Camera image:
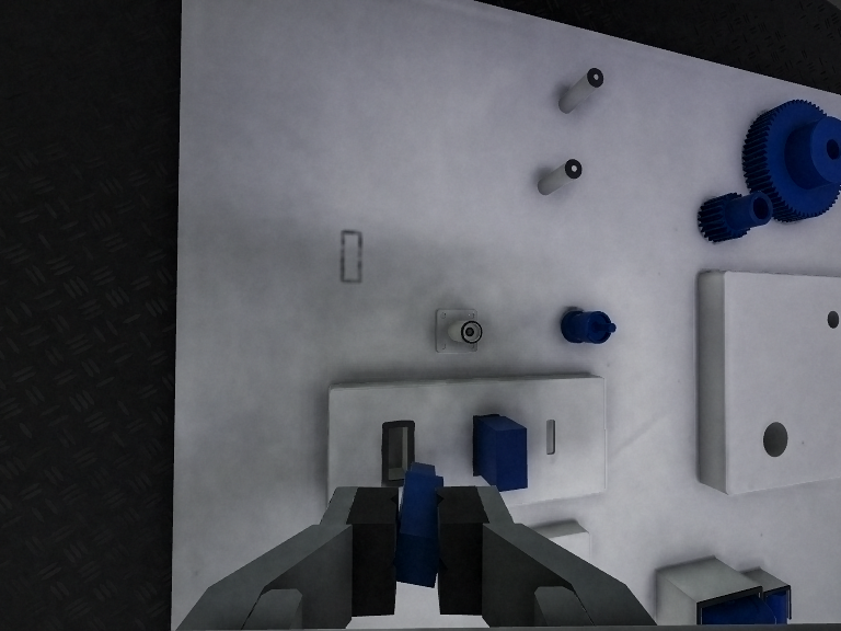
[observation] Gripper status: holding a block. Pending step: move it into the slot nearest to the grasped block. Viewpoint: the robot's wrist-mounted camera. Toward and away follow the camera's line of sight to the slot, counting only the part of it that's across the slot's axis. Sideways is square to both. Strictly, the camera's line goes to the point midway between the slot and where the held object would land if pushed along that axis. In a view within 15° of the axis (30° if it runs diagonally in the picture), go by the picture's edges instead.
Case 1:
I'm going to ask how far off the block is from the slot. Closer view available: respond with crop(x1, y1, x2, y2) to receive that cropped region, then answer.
crop(310, 360, 540, 590)
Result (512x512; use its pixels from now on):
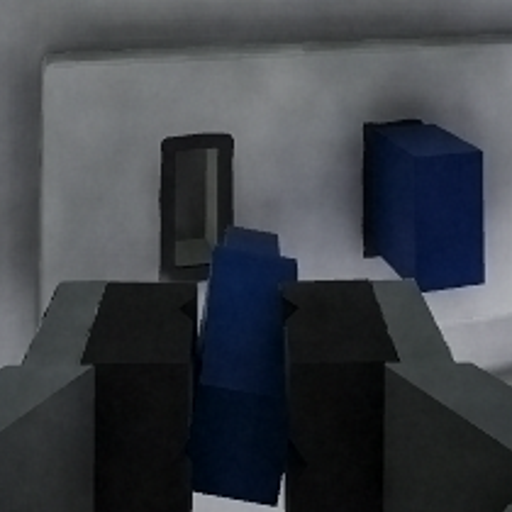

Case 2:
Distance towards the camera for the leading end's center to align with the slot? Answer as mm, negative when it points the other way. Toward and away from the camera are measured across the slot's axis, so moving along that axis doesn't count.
-0.3

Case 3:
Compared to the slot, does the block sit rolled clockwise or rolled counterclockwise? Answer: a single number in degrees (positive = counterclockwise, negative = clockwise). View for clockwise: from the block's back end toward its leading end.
-10

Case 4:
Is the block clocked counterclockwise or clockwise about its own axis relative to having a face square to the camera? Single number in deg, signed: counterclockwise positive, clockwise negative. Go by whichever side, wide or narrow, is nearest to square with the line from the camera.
-9

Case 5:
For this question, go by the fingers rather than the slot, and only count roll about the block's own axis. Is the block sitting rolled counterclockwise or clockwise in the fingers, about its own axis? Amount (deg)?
Clockwise, 10°

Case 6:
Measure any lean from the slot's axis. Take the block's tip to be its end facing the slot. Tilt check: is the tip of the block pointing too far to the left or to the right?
right

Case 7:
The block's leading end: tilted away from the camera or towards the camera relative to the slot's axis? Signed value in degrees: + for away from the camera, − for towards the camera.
7

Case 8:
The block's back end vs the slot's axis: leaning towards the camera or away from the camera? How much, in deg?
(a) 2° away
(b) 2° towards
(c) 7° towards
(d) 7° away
c

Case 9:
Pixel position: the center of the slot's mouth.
[197, 208]

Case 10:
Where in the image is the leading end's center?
[239, 302]

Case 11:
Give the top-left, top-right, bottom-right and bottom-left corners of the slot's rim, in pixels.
[175, 150], [219, 147], [218, 265], [174, 270]

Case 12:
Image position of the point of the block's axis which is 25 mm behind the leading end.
[237, 438]

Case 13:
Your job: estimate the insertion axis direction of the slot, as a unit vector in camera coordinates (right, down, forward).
[-0.25, 0.01, 0.97]

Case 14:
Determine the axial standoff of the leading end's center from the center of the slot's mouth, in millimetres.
31.2 mm

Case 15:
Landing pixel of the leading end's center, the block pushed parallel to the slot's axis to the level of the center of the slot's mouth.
[194, 207]
